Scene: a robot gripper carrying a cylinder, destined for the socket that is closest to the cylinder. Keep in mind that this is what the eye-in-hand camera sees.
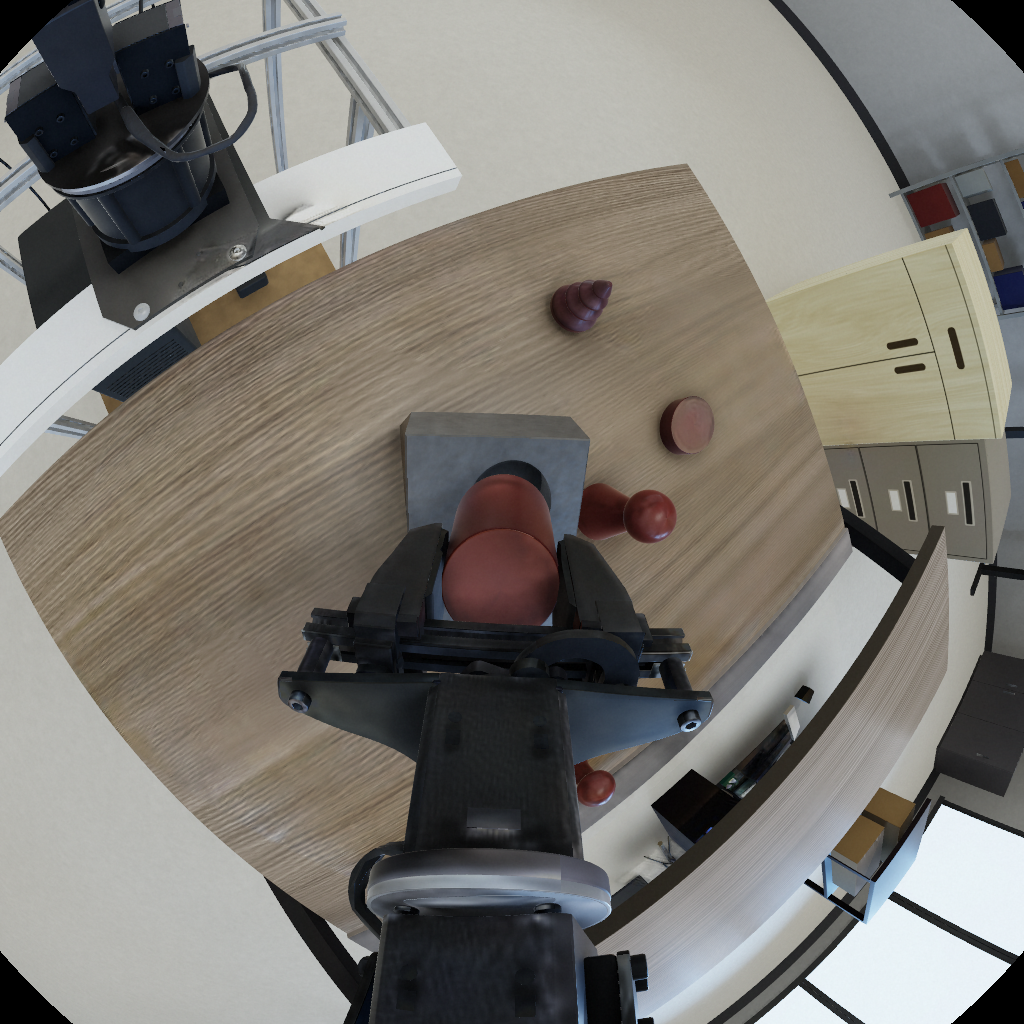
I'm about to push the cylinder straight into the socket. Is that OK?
Not yet. Swing the cylinder's back end 6° right and 2° away from the camera, pivoting on its leading end. Shift the cylinder 4.8 mm right and 8.2 mm away from the camera. Then slide it straight in.
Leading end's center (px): (502, 525)
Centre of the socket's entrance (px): (509, 506)
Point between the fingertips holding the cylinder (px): (501, 558)
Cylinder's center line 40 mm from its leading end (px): (502, 589)
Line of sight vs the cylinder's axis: 28°

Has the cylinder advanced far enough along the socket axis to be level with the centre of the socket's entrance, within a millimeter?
No
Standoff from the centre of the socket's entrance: 29.8 mm
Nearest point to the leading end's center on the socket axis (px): (519, 540)
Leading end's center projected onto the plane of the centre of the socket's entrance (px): (495, 492)
